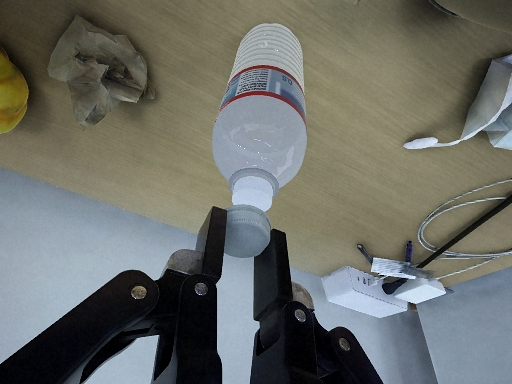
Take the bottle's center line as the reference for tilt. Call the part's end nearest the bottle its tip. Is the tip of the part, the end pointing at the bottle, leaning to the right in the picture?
No

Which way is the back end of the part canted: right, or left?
It's canted right.

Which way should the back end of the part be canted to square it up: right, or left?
It should be canted left.

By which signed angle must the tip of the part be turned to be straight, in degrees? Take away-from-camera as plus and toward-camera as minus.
-10°

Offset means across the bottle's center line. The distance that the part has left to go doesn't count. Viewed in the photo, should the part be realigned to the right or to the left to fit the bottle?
Right

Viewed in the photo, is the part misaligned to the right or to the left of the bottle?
Left

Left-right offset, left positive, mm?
3 mm
